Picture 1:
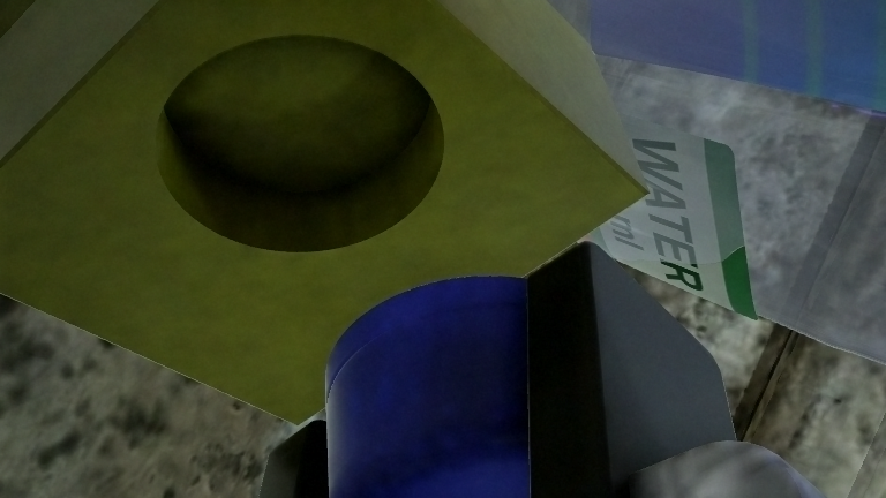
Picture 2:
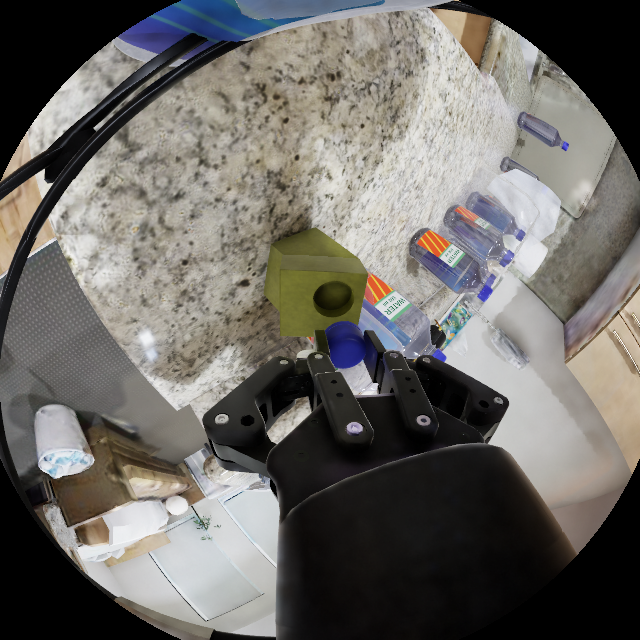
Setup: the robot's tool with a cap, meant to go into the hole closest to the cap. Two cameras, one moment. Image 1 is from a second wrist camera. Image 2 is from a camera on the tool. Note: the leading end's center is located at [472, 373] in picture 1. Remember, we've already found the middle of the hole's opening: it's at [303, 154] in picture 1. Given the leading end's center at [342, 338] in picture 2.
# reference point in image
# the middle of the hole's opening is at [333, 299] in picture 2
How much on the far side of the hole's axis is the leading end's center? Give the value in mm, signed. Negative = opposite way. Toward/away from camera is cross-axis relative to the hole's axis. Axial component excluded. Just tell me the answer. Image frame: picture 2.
18.3

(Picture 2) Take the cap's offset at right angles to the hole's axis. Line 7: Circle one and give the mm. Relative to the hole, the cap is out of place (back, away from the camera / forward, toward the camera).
Back, away from the camera, 18.3 mm

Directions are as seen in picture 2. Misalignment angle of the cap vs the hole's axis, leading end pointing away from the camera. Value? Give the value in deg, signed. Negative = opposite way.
3.5
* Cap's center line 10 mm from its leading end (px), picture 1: [483, 453]
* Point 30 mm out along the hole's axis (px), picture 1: [317, 365]
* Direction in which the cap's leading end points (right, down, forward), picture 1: [-0.09, -0.71, 0.70]
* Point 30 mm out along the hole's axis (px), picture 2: [338, 322]
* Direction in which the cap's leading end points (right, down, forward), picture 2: [-0.06, -0.52, 0.85]
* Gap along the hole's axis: 26.1 mm
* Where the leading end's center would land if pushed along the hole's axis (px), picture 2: [337, 318]
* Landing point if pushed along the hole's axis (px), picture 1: [438, 201]

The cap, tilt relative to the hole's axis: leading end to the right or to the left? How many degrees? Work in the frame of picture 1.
2.8° right

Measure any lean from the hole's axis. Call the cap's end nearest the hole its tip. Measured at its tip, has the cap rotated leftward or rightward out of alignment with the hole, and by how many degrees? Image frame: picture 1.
Rightward, 2.8°
